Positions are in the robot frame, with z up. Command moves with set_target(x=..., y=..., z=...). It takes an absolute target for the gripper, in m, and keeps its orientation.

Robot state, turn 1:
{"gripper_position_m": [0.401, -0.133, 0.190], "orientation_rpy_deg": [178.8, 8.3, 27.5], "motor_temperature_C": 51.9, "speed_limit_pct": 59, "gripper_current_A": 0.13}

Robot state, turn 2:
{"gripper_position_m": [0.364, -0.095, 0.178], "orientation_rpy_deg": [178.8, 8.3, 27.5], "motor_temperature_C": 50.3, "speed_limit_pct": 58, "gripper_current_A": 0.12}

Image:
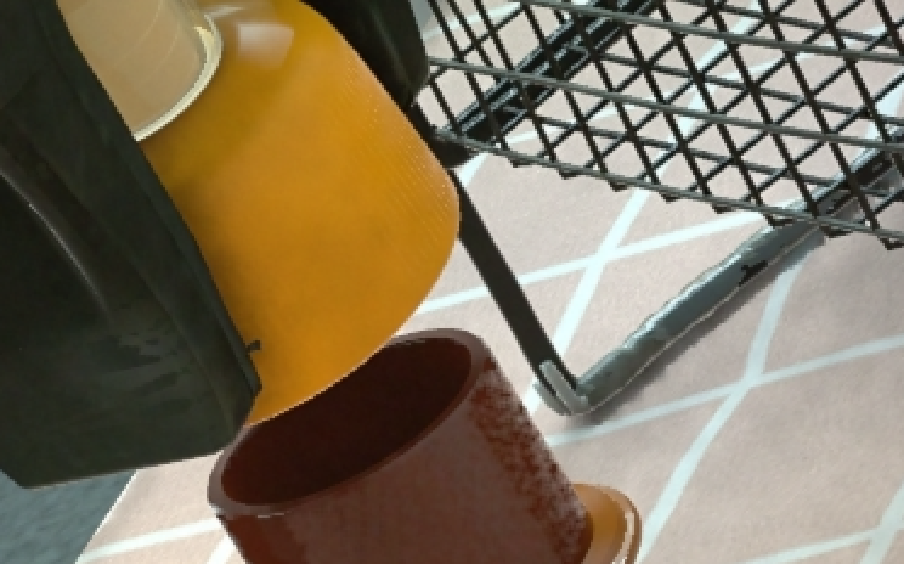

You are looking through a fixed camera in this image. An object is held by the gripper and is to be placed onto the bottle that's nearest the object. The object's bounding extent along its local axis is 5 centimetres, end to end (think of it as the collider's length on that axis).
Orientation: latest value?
[178.8, 8.3, 27.5]
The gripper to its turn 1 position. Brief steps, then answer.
Now at [0.364, -0.095, 0.178]
Move by [0.037, -0.038, 0.012]
x: 0.364 + 0.037 = 0.401
y: -0.095 - 0.038 = -0.133
z: 0.178 + 0.012 = 0.190
Answer: set_target(x=0.401, y=-0.133, z=0.190)
